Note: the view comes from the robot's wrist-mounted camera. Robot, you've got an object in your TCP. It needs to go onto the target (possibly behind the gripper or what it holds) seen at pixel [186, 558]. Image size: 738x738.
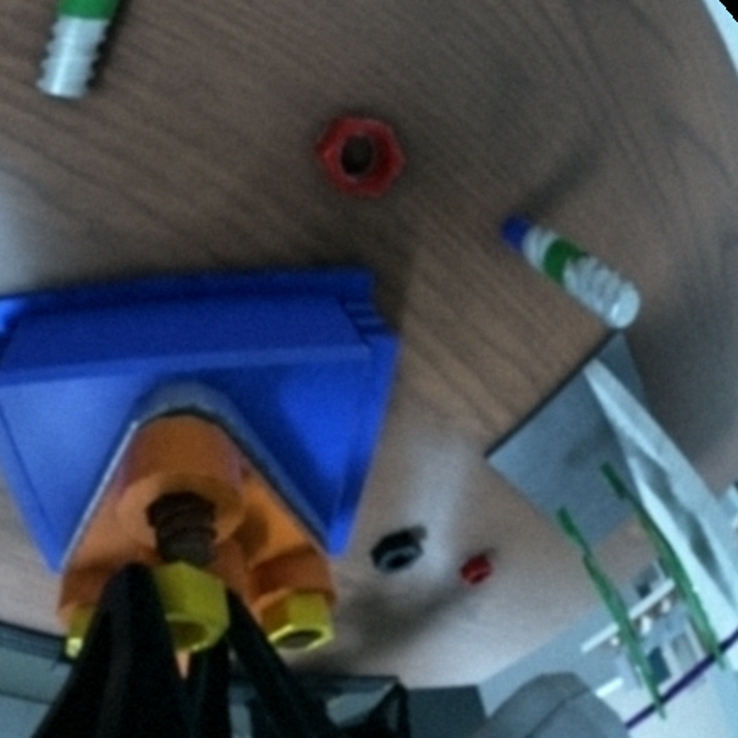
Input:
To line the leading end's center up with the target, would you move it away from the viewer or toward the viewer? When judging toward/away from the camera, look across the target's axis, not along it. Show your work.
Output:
Leading end at (169, 590), target at (186, 558)
Gap along the axis ≈ 7.6 mm
Pushed straight on, it lands at (168, 569)
Its miss has a component of 10.5 px away from the viewer
Scale that way ≈ 1.71 px/mm
Offset = 10.5 / 1.71 = 6.1 mm
Answer: toward
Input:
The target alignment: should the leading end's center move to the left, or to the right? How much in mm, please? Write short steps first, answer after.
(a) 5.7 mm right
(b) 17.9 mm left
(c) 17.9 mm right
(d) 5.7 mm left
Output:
Leading end at (169, 590), target at (186, 558)
Gap along the axis ≈ 7.6 mm
Pushed straight on, it lands at (168, 569)
Its miss has a component of 18.1 px to the left
Scale that way ≈ 3.2 px/mm
Offset = 18.1 / 3.2 = 5.7 mm
Answer: a
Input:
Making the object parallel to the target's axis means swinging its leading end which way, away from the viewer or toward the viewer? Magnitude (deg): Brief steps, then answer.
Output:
If it were straight, the object would be seen about 60° from end-on
It's seen about 61° from end-on
Its rear end leans 61 - 60 = 1° away from the viewer, so its leading end points toward the viewer
Answer: 1° away
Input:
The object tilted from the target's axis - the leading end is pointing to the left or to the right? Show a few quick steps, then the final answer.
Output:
Leading end at (169, 590)
10 mm back along its center line: (170, 618)
If it were straight, that would be at (169, 618)
The difference has a component of 1.5 px to the right
At about 3.38 px/mm, that's 1.5 / 3.38 = 0.4 mm
Its rear end leans asin(0.4 / 10) = 2° that way, so its leading end points to the left
Answer: left
